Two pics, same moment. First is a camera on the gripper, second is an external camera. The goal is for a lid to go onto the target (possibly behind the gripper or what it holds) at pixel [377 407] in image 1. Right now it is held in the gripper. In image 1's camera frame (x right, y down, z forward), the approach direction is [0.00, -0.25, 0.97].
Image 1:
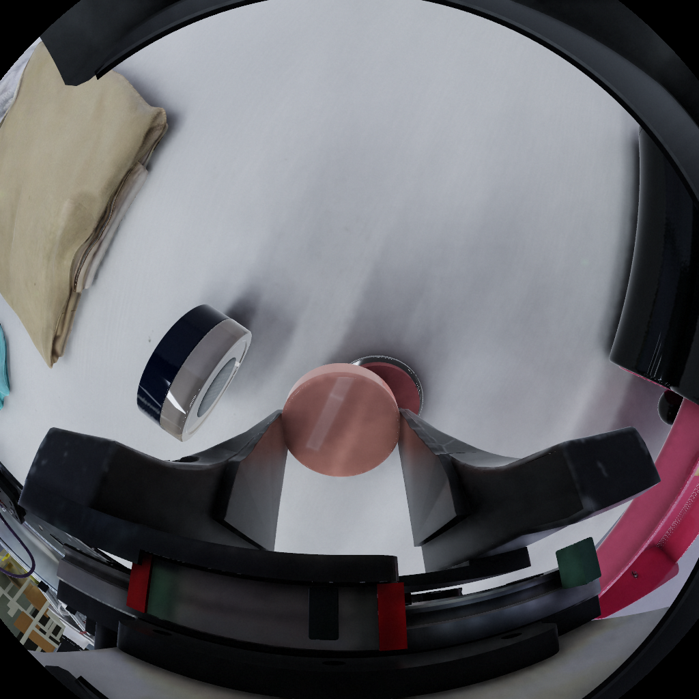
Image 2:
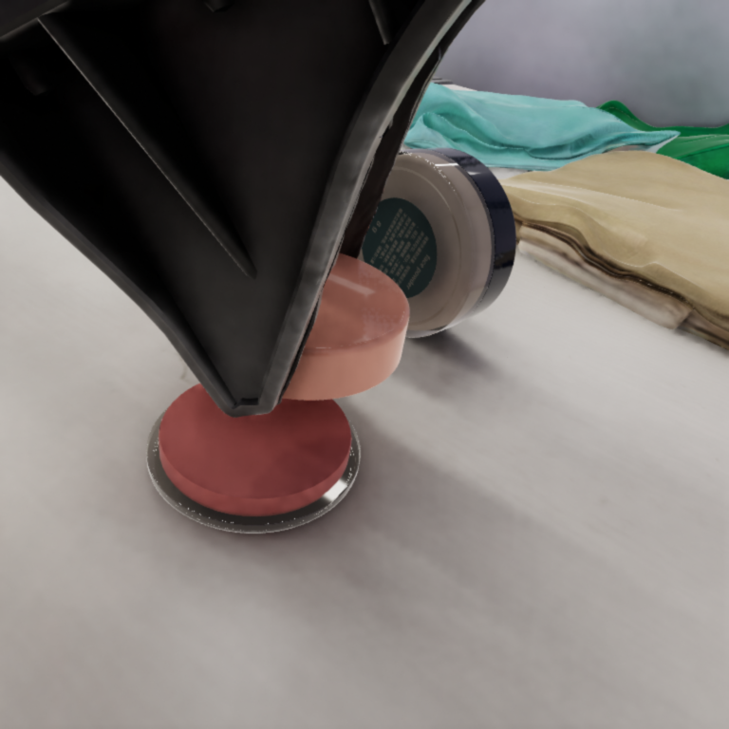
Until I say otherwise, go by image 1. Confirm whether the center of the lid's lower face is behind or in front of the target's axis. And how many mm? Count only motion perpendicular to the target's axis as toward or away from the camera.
in front, 4.8 mm
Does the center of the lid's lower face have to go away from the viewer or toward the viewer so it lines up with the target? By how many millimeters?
away, 4.8 mm
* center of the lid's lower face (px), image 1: (341, 417)
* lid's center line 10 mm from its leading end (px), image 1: (340, 426)
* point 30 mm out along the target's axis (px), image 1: (382, 434)
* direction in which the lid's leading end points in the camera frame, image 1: [-0.01, -0.25, 0.97]
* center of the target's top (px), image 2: (258, 426)
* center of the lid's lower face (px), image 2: (298, 334)
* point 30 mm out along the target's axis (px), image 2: (265, 326)
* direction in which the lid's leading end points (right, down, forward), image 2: [-0.16, 0.81, 0.57]
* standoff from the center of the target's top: 17.7 mm
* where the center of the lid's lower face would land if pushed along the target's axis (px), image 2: (293, 386)
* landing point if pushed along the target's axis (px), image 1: (341, 402)
